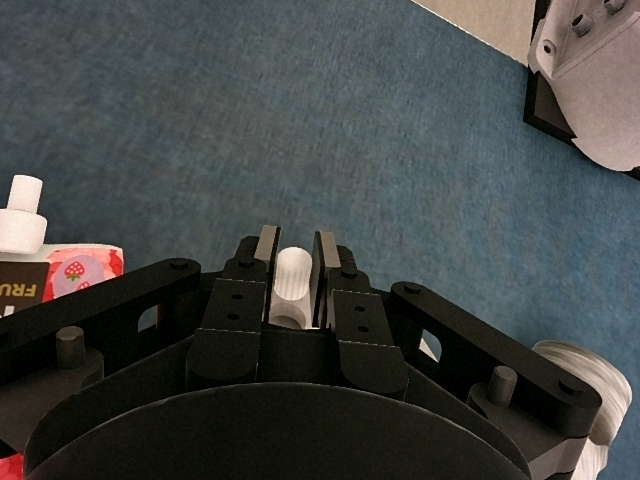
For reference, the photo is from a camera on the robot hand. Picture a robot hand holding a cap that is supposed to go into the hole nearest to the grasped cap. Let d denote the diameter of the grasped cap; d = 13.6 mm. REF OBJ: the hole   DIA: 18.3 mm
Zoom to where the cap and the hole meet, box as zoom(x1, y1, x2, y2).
zoom(210, 230, 330, 350)
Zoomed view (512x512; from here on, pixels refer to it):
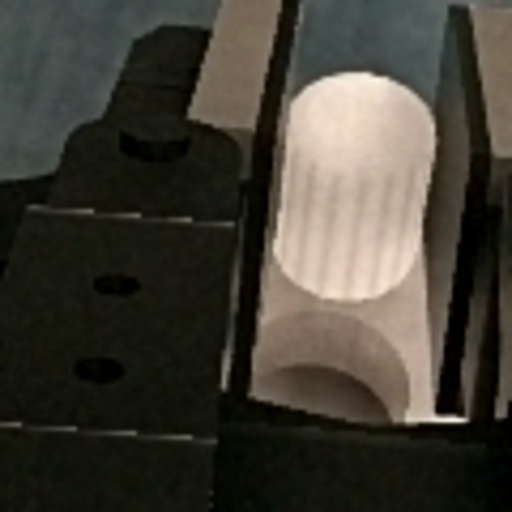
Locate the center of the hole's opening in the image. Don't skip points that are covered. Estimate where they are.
(319, 387)
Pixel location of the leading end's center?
(343, 252)
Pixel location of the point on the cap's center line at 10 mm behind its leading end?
(353, 181)
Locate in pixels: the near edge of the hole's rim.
(304, 469)
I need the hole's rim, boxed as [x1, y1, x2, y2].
[228, 310, 409, 470]
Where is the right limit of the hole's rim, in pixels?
(410, 403)
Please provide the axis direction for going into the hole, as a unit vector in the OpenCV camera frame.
[-0.15, 0.64, 0.76]
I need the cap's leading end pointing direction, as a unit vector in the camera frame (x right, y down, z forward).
[-0.14, 0.72, 0.68]
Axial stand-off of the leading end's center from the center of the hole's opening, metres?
0.019 m
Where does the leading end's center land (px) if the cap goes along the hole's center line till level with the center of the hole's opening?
(323, 355)
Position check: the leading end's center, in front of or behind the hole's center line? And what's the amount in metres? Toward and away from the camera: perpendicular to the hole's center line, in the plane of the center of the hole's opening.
0.004 m behind
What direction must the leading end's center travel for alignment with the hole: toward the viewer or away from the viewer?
Toward
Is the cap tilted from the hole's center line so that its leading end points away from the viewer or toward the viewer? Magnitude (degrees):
7 degrees toward
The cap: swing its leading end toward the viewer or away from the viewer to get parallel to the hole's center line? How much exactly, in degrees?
7 degrees away
